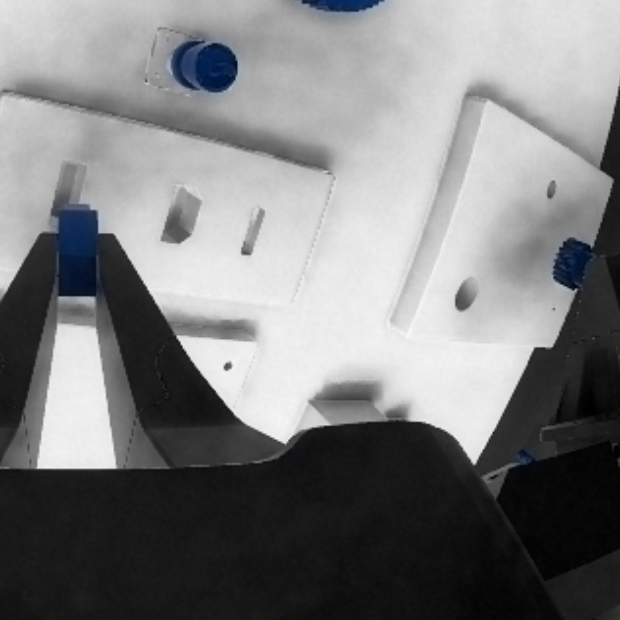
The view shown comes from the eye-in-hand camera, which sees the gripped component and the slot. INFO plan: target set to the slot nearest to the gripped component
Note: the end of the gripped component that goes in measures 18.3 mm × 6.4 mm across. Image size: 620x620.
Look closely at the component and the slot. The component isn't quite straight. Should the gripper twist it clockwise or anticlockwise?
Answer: clockwise

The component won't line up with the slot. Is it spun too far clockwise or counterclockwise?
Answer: It's spun 12° too far counterclockwise.

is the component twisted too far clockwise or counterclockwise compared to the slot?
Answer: counterclockwise

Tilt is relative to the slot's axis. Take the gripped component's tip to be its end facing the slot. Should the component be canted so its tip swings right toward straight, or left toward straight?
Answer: Left

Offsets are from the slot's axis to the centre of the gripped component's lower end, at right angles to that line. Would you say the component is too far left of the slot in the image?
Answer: Yes

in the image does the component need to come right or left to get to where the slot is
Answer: right

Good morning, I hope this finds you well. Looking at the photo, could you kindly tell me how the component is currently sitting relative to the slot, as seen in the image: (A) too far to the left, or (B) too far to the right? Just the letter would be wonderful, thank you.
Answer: A

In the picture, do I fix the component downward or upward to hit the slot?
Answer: Fix it upward in the picture.

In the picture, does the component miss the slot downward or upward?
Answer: It misses downward in the picture.
